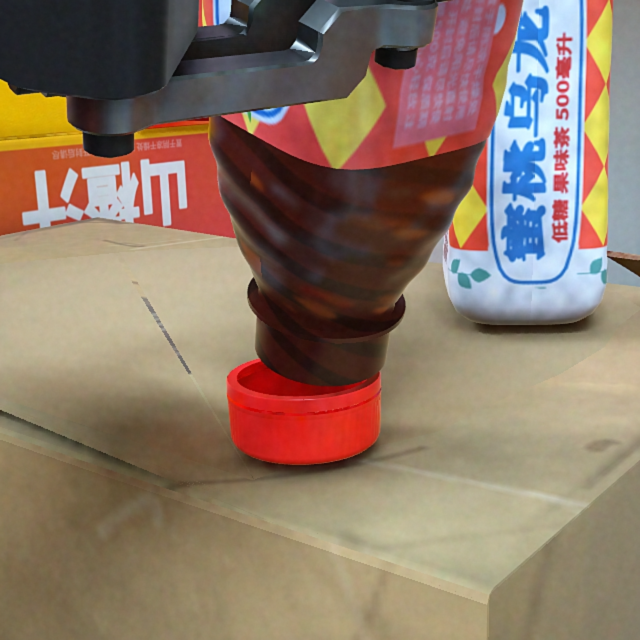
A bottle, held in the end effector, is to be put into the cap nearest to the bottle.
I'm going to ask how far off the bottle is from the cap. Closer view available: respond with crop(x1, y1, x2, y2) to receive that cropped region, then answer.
crop(150, 30, 530, 410)
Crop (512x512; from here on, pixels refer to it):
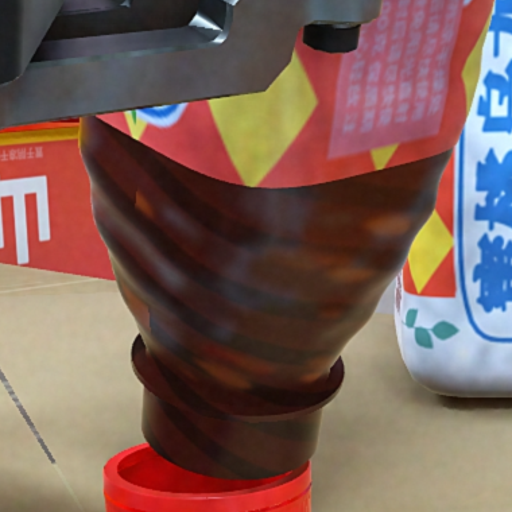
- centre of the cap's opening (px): (206, 464)
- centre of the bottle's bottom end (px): (230, 428)
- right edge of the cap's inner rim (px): (297, 461)
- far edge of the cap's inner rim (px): (206, 438)
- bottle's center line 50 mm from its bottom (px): (258, 181)
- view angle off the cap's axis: 72 deg
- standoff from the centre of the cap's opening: 7.3 mm
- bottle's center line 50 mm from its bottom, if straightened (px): (222, 161)
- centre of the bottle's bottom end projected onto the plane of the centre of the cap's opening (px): (231, 464)

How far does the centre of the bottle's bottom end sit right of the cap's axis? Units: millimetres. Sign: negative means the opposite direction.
4.7

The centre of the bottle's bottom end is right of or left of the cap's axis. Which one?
right

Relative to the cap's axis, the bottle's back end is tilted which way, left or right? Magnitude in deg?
right, 7 deg

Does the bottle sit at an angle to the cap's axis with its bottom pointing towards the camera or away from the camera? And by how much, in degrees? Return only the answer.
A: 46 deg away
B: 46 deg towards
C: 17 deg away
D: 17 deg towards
C
